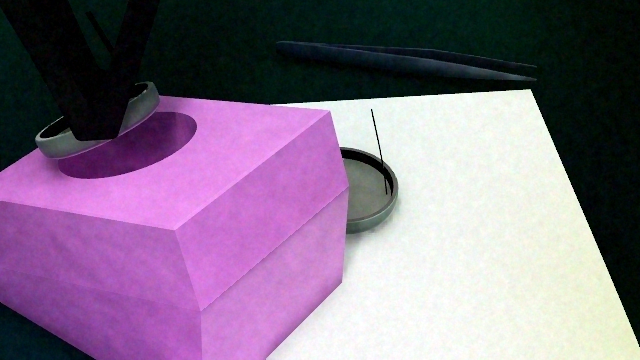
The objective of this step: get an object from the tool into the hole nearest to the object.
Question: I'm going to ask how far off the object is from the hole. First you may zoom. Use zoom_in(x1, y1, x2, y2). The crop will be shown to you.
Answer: zoom_in(0, 0, 360, 360)
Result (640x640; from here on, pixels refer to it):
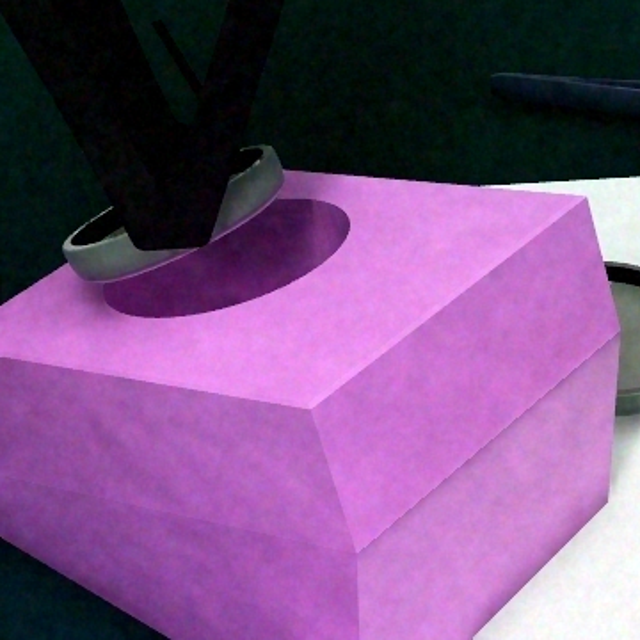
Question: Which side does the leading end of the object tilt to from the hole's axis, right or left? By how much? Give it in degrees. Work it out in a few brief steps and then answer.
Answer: Leading end at [186, 234]
30 mm back along its center line: [120, 105]
If it were straight, that would be at [142, 103]
The difference has a component of 21.3 px left
At about 4.96 px/mm, that's 21.3 / 4.96 = 4.3 mm
Its rear end leans asin(4.3 / 30) = 8° that way, so its leading end points right
=> Right, 8°
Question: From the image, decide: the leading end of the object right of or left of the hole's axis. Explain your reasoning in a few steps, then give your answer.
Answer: Leading end at [186, 234], hole at [226, 255]
Gap along the axis ≈ 7.7 mm
Pushed straight in, it lands at [197, 267]
Its miss has a component of 31.4 px left
Scale that way ≈ 4.81 px/mm
Offset = 31.4 / 4.81 = 6.5 mm
=> Left
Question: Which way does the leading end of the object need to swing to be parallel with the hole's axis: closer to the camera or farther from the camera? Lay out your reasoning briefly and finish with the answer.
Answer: If it were straight, the object would be seen about 69° from end-on
It's seen about 80° from end-on
Its rear end leans 80 - 69 = 11° farther from the camera, so its leading end points closer to the camera
=> Farther
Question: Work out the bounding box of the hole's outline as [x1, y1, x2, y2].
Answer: [102, 198, 349, 317]
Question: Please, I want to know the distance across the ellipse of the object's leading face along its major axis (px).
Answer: 222 px
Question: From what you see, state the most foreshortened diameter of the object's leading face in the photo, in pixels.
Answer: 38 px
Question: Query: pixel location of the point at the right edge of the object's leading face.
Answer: [286, 186]
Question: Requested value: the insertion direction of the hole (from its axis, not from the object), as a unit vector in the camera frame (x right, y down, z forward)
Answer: [0.23, 0.87, 0.43]
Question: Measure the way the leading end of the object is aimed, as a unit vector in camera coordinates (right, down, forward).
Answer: [0.40, 0.87, 0.27]
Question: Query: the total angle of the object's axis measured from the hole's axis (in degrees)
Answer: 14°
